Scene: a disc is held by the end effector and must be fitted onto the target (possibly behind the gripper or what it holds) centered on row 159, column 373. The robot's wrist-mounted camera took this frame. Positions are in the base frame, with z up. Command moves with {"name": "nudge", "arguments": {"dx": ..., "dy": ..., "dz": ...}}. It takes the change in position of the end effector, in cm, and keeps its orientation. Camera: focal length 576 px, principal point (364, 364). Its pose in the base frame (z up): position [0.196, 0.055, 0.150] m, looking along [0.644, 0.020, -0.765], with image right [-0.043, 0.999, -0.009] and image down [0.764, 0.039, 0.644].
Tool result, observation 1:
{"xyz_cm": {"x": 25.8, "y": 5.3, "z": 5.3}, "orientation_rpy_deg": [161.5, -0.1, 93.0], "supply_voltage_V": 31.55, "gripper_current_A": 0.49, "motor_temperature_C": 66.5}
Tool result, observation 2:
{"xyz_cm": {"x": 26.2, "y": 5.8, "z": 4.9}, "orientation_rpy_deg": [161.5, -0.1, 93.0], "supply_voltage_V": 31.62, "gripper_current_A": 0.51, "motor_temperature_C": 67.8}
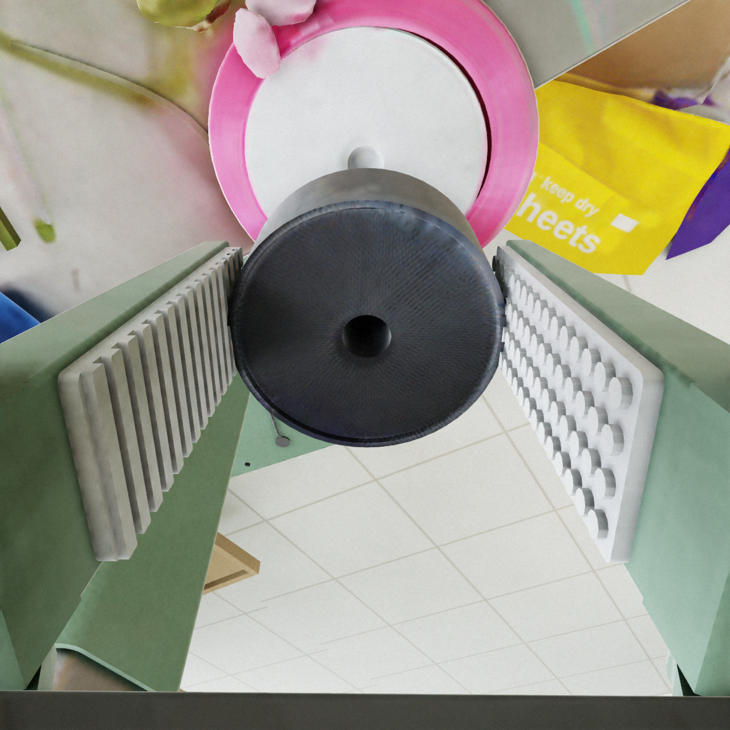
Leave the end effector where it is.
{"name": "nudge", "arguments": {"dx": 0.0, "dy": 0.0, "dz": 0.0}}
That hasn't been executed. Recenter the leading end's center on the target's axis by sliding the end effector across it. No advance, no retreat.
{"name": "nudge", "arguments": {"dx": -1.6, "dy": 0.1, "dz": 0.0}}
